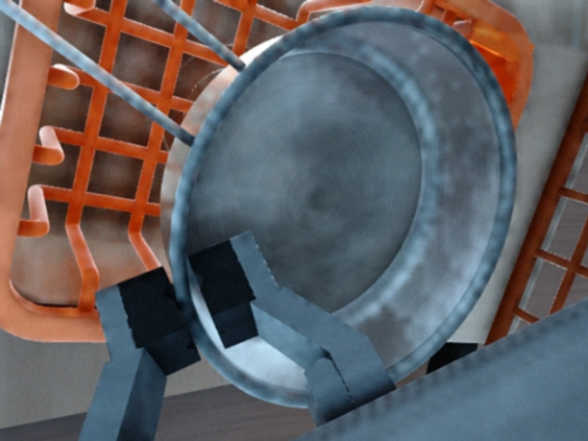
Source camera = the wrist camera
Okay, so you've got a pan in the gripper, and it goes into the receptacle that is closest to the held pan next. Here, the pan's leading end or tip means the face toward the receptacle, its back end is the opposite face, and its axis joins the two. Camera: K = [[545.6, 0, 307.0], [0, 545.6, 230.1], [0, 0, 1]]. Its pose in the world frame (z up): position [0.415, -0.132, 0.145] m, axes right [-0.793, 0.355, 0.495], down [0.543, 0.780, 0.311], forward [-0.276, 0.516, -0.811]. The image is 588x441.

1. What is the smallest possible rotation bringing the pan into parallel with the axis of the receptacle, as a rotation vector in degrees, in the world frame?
[-1, 0, 0]
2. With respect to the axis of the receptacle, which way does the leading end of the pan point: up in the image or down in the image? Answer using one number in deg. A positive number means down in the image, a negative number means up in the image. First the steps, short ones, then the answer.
Leading end at (313, 197)
20 mm back along its center line: (352, 216)
If it were straight, that would be at (353, 217)
The difference has a component of 0.9 px up in the image
At about 3.95 px/mm, that's 0.9 / 3.95 = 0.2 mm
Its back end leans asin(0.2 / 20) = 1° that way, so its leading end points down in the image
Final answer: 1
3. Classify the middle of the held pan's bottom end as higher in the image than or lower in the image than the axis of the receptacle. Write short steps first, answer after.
Leading end at (313, 197), receptacle at (318, 155)
Gap along the axis ≈ 7.8 mm
Pushed straight in, it lands at (300, 190)
Its miss has a component of 38.7 px down in the image
Scale that way ≈ 3.41 px/mm
Offset = 38.7 / 3.41 = 11.3 mm
Final answer: lower
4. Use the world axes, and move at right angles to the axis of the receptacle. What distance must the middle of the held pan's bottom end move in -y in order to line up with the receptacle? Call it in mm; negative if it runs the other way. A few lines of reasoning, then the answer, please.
Move down in the image ≈ -11.3 mm, along [0.79, 0.61, 0.00]
Move away from the camera ≈ 0.9 mm, along [-0.61, 0.79, 0.00]
y: -11.3 × 0.61 + 0.9 × 0.79 = -6.2 mm
Final answer: 6.2
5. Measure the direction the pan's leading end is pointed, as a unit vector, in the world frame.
[0.00, 0.02, -1.00]
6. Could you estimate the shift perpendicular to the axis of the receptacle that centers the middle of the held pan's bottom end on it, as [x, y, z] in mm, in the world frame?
[-9.5, -6.2, 0.0]
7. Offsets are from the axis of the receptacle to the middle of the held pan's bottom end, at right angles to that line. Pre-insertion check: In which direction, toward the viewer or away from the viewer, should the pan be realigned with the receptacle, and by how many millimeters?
Away from the viewer, 0.9 mm
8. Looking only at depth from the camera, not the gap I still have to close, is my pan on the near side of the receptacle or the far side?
It's on the near side.
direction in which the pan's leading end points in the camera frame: [-0.49, -0.30, 0.82]
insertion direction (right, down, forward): [-0.49, -0.31, 0.81]
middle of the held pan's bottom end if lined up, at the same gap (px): (332, 161)
